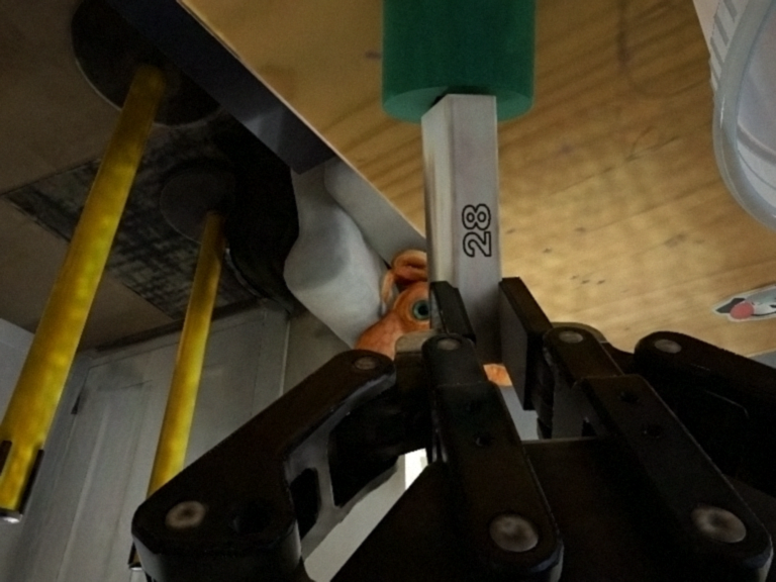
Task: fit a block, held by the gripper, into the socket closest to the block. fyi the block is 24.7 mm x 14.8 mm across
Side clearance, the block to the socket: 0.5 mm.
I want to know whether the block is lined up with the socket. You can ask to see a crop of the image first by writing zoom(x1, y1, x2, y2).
zoom(300, 60, 630, 390)
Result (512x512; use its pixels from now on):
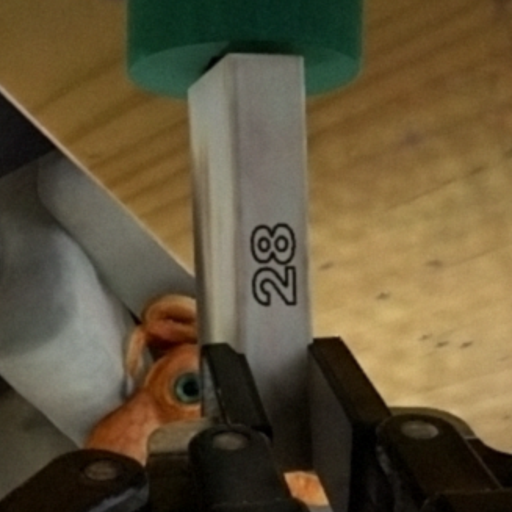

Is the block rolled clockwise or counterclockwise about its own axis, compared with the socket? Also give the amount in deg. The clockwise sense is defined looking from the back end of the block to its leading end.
Clockwise, 11 degrees

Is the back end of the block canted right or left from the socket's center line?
Right

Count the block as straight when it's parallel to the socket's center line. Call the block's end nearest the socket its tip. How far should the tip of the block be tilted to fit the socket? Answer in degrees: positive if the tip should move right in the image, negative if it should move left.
+3°

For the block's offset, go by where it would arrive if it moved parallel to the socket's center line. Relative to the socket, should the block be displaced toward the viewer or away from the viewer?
Away from the viewer

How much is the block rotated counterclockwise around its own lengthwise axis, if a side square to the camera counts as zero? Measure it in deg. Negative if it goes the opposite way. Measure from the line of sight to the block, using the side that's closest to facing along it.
-21

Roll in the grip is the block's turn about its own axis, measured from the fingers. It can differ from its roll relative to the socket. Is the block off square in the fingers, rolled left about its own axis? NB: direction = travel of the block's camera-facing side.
No

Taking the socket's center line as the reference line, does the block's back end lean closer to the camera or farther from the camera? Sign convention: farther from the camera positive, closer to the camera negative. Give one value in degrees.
0

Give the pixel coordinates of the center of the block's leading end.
(242, 71)

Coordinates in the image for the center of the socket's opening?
(242, 75)

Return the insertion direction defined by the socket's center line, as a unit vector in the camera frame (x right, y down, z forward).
[0.01, -1.00, -0.04]

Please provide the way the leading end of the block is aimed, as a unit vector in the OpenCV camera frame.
[-0.04, -1.00, -0.04]

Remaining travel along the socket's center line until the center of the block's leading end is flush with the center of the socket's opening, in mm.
1.8 mm

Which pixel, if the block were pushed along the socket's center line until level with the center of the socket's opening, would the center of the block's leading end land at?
(242, 62)
